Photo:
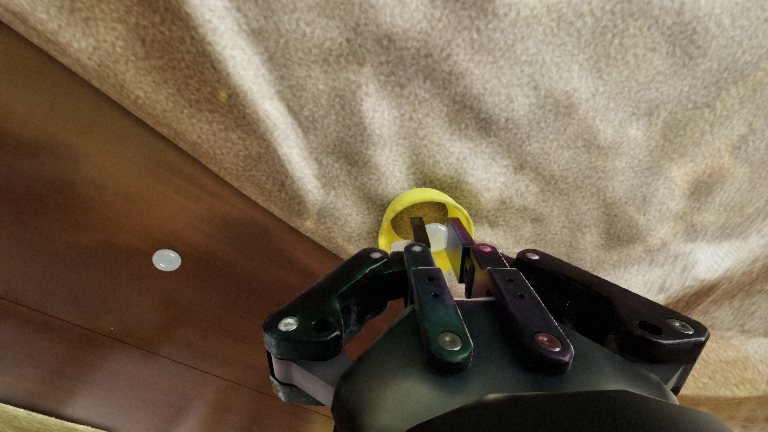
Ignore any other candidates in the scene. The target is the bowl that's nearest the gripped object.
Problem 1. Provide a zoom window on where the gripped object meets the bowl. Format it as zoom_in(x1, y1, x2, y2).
zoom_in(320, 110, 500, 290)
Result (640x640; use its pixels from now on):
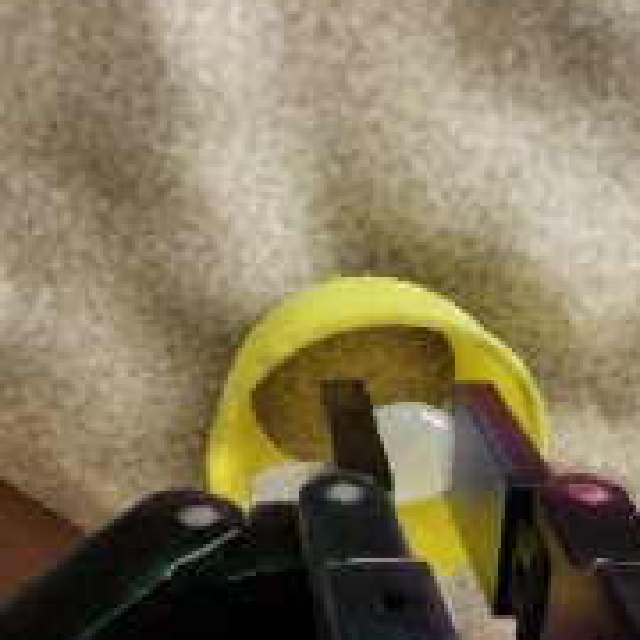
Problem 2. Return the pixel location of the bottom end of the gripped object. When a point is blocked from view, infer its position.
[401, 442]
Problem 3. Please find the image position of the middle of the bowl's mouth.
[378, 466]
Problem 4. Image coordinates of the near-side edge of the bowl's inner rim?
[334, 334]
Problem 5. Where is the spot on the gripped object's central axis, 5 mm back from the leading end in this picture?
[406, 459]
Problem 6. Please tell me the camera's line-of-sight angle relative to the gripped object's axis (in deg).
35.5°
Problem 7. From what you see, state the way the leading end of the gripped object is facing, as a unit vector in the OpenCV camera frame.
[-0.01, -0.51, 0.86]
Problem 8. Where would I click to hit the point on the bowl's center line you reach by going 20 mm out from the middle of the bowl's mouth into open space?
[400, 537]
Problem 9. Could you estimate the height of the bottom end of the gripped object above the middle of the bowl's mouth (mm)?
2.5 mm
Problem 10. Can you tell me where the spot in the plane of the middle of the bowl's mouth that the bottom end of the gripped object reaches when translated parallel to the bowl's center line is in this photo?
[399, 434]
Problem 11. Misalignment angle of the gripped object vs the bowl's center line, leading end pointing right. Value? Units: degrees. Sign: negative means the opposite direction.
+2.3
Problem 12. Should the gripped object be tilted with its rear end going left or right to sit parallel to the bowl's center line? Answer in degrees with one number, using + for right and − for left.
+2.3
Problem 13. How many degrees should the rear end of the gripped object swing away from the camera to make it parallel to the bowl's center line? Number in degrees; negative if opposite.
-1.1
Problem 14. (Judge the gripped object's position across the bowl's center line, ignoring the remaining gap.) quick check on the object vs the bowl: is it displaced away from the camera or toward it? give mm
toward the camera, 5.0 mm
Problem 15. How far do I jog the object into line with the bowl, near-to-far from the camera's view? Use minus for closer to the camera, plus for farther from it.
+5.0 mm
